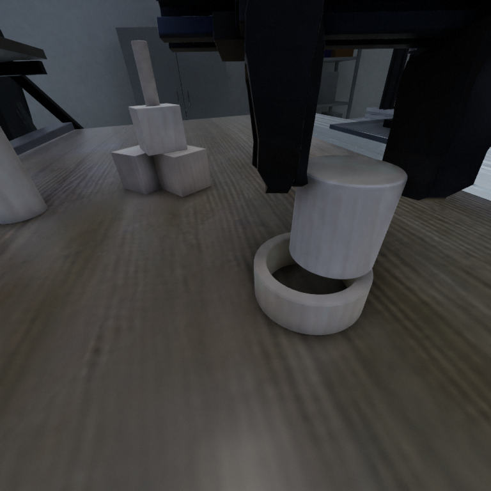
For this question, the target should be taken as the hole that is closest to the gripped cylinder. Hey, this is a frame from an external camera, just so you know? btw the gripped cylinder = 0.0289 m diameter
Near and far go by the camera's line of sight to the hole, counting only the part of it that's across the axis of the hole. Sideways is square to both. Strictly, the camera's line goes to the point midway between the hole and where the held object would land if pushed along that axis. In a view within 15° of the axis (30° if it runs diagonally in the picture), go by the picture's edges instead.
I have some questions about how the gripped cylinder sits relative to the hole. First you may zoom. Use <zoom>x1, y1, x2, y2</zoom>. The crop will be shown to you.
<zoom>210, 120, 470, 380</zoom>
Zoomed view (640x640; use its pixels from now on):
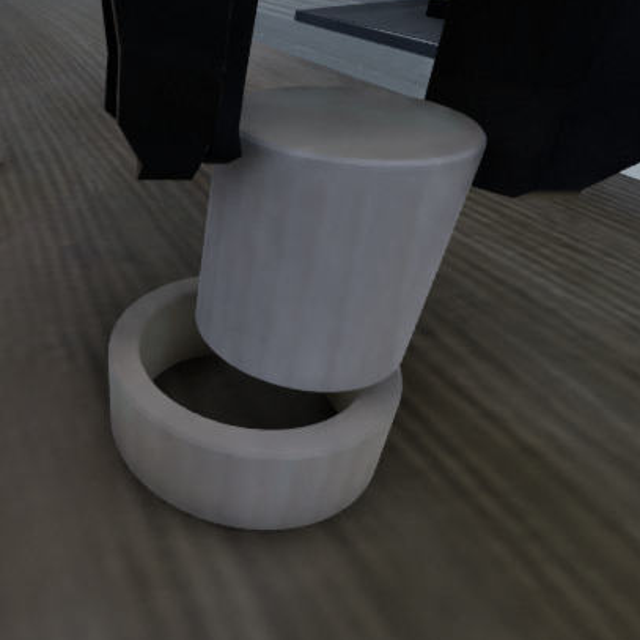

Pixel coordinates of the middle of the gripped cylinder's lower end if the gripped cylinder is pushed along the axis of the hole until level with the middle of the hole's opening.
[292, 336]

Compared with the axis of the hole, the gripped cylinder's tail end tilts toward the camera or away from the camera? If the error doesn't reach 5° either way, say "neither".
neither

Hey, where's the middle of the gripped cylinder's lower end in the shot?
[295, 324]

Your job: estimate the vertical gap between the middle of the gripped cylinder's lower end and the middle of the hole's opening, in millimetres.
2 mm

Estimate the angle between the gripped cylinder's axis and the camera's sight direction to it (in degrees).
55.6°

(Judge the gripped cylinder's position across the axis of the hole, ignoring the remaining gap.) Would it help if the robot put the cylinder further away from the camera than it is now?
No

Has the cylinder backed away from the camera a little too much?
Yes

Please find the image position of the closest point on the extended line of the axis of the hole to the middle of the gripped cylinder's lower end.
[250, 334]

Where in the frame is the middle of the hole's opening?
[248, 345]

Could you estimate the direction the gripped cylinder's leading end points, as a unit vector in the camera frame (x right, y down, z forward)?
[0.01, 0.82, 0.57]

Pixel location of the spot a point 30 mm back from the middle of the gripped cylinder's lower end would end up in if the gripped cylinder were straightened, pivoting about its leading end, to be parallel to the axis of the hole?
[336, 117]

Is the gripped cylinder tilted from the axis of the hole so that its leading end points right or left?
Left

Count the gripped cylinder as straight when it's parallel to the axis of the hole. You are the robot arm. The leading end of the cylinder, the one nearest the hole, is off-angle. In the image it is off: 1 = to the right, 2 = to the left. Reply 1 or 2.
2
